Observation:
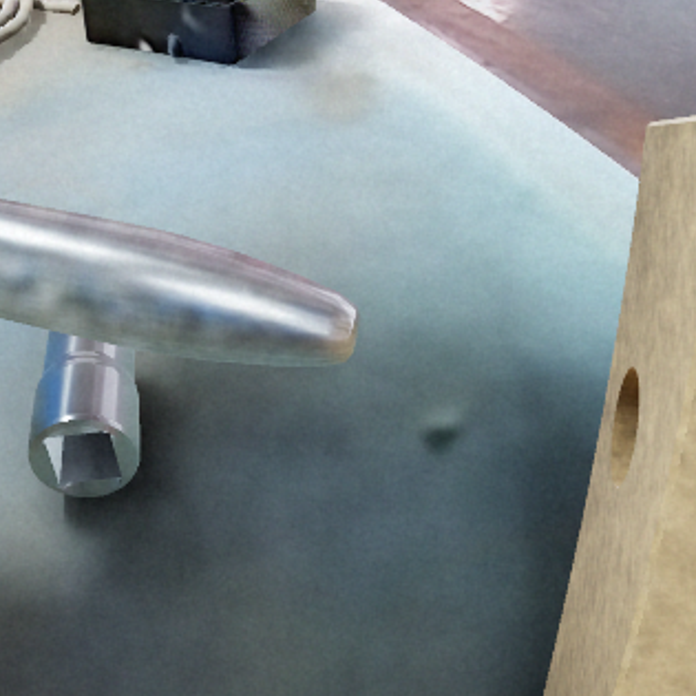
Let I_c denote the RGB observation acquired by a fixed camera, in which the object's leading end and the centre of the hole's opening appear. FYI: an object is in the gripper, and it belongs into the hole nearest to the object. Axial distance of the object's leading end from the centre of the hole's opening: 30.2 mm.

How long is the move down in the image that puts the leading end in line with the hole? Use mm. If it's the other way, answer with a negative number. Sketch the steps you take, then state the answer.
Leading end at (356, 335), hole at (624, 427)
Gap along the axis ≈ 30.2 mm
Pushed straight in, it lands at (620, 369)
Its miss has a component of 56.8 px up in the image
Scale that way ≈ 9.16 px/mm
Offset = 56.8 / 9.16 = 6.2 mm
So: 6.2

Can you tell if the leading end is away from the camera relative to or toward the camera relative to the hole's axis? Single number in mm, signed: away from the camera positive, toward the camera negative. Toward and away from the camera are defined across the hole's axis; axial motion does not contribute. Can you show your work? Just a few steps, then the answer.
Leading end at (356, 335), hole at (624, 427)
Gap along the axis ≈ 30.2 mm
Pushed straight in, it lands at (620, 369)
Its miss has a component of 11.4 px away from the camera
Scale that way ≈ 1.78 px/mm
Offset = 11.4 / 1.78 = 6.4 mm
So: 6.4

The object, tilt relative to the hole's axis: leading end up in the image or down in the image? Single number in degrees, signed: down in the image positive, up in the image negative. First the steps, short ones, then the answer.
Leading end at (356, 335)
30 mm back along its center line: (110, 281)
If it were straight, that would be at (110, 305)
The difference has a component of 23.2 px up in the image
At about 8.37 px/mm, that's 23.2 / 8.37 = 2.8 mm
Its tail end leans asin(2.8 / 30) = 5° that way, so its leading end points down in the image
So: 5

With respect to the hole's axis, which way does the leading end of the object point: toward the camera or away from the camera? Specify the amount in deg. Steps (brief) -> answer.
If it were straight, the object would be seen about 97° from end-on
It's seen about 95° from end-on
Its tail end leans 97 - 95 = 2° toward the camera, so its leading end points away from the camera
So: away, 2°

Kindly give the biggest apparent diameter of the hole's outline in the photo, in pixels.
121 px

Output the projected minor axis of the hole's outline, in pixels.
24 px

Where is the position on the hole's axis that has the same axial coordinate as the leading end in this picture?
(342, 390)

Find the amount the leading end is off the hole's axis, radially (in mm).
8.9 mm
